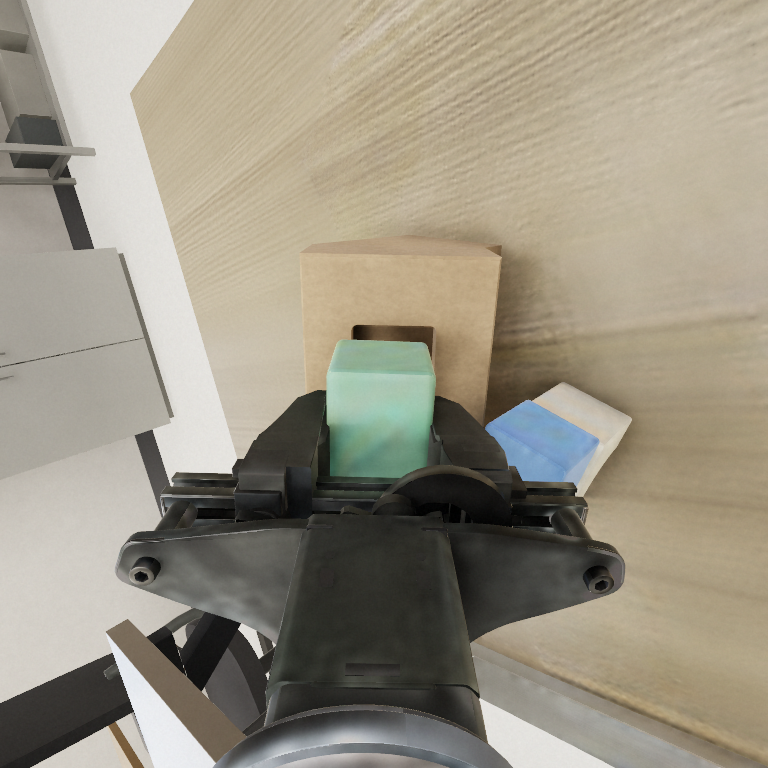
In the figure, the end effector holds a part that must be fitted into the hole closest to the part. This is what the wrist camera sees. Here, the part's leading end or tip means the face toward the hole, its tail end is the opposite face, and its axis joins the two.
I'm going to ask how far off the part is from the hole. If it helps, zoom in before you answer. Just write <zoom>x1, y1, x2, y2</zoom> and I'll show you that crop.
<zoom>240, 240, 560, 560</zoom>
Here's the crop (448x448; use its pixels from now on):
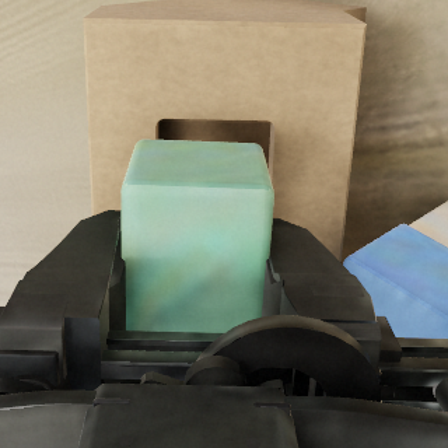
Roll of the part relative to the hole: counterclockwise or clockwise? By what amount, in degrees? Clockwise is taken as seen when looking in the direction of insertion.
Clockwise, 1 deg
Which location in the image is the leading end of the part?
[195, 254]
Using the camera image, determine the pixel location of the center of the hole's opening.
[212, 228]
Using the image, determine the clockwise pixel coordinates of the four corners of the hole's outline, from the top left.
[155, 118], [276, 120], [263, 325], [156, 322]
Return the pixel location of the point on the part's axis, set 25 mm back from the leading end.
[193, 307]
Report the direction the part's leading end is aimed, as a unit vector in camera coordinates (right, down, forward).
[0.01, -0.37, 0.93]
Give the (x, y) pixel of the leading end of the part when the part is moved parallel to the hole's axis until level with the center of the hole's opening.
[196, 228]
